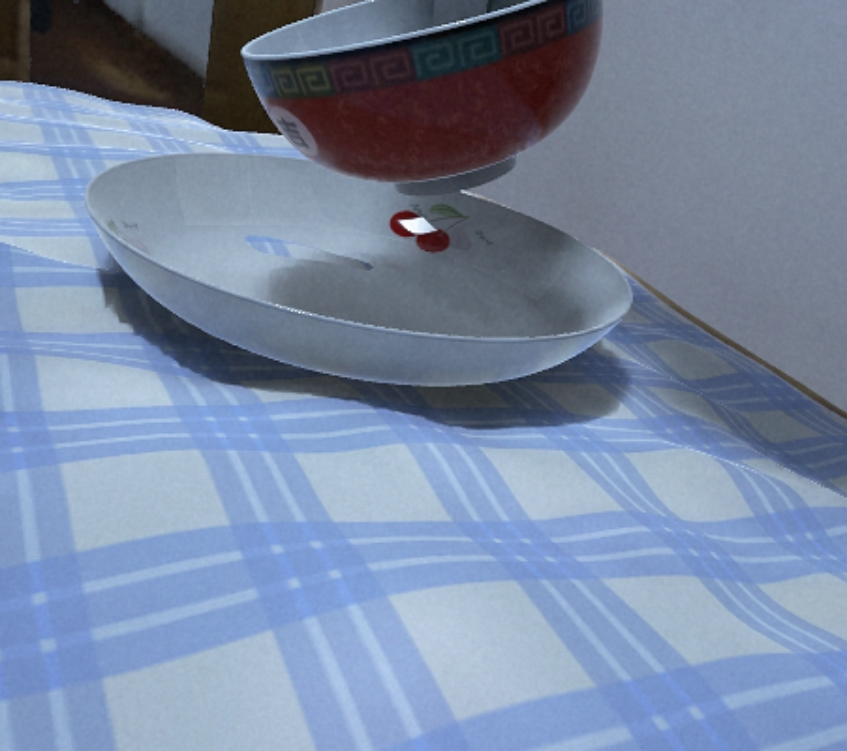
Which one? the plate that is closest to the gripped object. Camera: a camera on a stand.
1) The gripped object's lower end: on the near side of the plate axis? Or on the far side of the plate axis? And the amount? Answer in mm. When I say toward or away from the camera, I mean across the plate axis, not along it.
Unclear from this view: probably between 10.0 mm to the near side and 1.0 mm to the far side. A closer look or another angle would help.

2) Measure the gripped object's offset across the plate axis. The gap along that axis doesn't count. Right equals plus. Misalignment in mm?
24.2 mm

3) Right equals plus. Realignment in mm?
-24.2 mm

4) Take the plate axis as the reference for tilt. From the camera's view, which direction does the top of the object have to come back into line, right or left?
Right

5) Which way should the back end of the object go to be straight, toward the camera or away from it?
Away from the camera, by 5°.

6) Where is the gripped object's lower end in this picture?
[455, 173]

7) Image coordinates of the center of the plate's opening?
[373, 227]

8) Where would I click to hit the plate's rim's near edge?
[342, 319]

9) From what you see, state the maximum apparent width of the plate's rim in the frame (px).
548

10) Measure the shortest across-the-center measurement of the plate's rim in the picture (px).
151

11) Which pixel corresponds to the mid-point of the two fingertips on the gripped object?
[466, 54]

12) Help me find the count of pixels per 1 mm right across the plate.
2.8

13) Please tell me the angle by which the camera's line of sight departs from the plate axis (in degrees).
75

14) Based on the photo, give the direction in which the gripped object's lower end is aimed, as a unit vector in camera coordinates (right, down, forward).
[0.20, 0.86, 0.48]

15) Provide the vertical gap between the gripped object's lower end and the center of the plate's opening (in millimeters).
26.0

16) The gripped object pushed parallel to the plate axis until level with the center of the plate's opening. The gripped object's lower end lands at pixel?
[439, 245]
